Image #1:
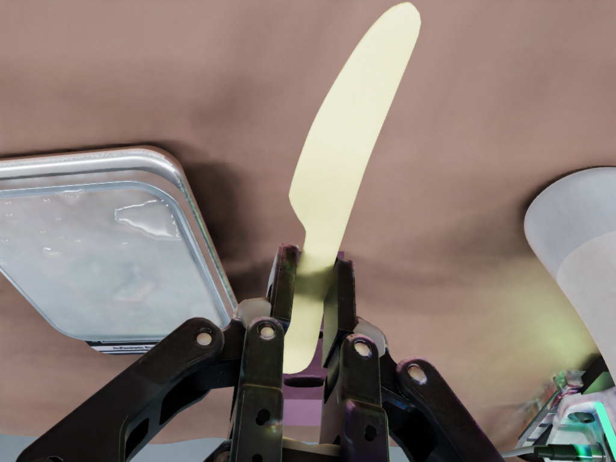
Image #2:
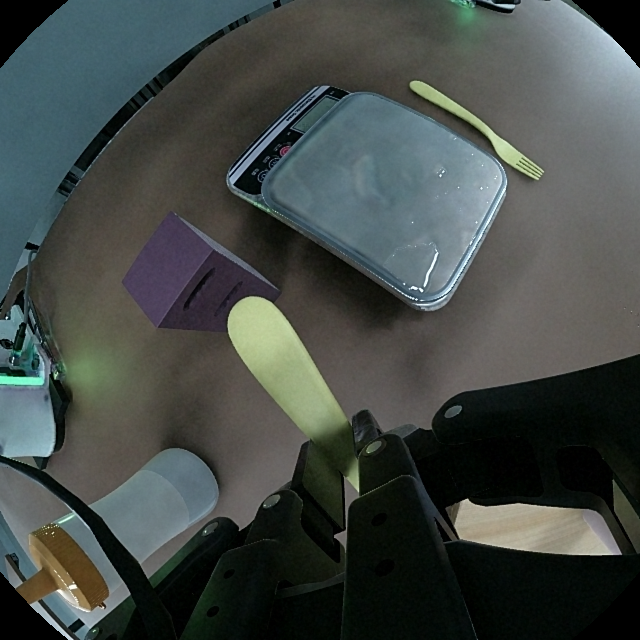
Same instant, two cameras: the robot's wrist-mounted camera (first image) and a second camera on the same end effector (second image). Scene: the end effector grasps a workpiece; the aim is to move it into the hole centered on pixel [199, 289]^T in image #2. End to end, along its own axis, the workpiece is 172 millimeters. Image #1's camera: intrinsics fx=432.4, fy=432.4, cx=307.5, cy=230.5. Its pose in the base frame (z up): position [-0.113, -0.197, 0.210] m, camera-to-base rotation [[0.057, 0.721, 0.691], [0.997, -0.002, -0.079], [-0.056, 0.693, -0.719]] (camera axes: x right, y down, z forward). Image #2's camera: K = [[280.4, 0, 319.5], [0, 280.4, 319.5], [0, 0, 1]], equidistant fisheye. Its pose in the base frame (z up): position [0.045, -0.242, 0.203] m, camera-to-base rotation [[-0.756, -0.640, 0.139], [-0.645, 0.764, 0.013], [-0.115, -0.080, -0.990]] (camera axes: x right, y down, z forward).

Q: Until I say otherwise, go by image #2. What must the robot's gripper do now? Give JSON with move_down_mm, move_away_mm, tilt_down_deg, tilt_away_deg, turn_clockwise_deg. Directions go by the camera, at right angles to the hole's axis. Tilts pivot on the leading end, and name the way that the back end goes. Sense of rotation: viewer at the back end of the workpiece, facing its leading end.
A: {"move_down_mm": 7.7, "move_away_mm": 7.4, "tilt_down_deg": -14, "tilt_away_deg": -8, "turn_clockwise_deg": 0}
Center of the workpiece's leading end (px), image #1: [283, 371]
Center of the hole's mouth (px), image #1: [305, 381]
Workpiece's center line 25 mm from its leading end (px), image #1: [293, 342]
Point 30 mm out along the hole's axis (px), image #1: [301, 352]
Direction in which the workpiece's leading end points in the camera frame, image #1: [-0.21, 0.75, 0.63]
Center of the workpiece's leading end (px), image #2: [239, 301]
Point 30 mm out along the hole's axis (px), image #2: [245, 335]
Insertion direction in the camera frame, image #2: [-0.76, -0.64, 0.14]
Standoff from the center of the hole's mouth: 21.1 mm
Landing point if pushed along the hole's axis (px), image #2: [205, 270]
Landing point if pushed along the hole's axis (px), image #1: [287, 390]
